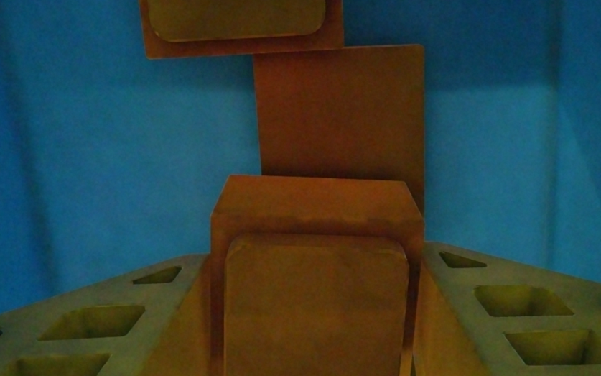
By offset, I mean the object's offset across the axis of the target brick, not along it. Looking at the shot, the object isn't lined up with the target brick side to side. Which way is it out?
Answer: Left
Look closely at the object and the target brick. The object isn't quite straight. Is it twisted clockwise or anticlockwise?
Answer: clockwise
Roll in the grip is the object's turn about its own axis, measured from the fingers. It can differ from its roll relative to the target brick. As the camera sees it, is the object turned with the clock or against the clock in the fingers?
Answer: with
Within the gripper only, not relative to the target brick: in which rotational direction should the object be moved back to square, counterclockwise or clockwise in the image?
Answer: Counterclockwise
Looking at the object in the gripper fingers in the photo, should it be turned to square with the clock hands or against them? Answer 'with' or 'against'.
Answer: against
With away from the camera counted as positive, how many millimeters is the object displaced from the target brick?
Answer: 6.0 mm
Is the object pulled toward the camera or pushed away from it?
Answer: pushed
